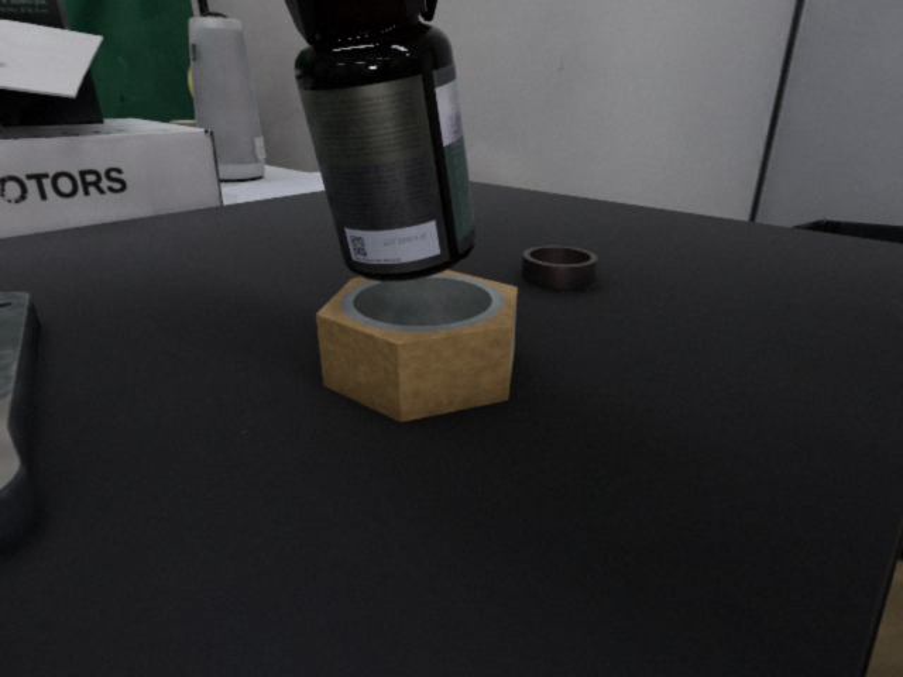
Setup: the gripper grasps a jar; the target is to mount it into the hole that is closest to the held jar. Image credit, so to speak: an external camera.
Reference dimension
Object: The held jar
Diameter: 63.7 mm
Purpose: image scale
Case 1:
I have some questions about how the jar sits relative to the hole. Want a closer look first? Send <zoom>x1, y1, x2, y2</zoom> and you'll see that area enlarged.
<zoom>80, 0, 600, 520</zoom>
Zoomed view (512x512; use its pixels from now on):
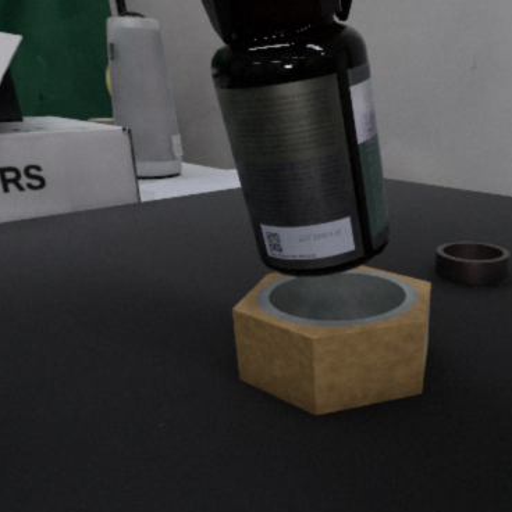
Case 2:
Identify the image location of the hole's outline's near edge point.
(339,320)
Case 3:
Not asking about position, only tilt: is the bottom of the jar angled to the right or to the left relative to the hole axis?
Right
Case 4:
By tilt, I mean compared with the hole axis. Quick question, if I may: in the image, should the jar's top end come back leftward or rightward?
It should come back 9° rightward.
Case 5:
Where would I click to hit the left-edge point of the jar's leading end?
(266,259)
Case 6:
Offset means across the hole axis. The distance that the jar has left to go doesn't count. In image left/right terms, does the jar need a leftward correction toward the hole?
No
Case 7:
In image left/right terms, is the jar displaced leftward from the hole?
Yes
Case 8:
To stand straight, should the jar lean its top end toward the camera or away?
away
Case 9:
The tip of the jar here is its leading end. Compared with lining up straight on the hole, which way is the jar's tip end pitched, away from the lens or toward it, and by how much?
Away from the lens, 8°
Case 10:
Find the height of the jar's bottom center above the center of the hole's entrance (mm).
22
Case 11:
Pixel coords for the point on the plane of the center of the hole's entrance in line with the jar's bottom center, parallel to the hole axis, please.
(327,293)
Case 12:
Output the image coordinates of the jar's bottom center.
(326,250)
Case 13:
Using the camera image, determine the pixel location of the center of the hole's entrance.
(337,294)
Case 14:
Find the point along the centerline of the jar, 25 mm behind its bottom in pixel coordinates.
(317,201)
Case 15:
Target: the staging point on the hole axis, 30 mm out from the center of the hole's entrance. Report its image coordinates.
(336,235)
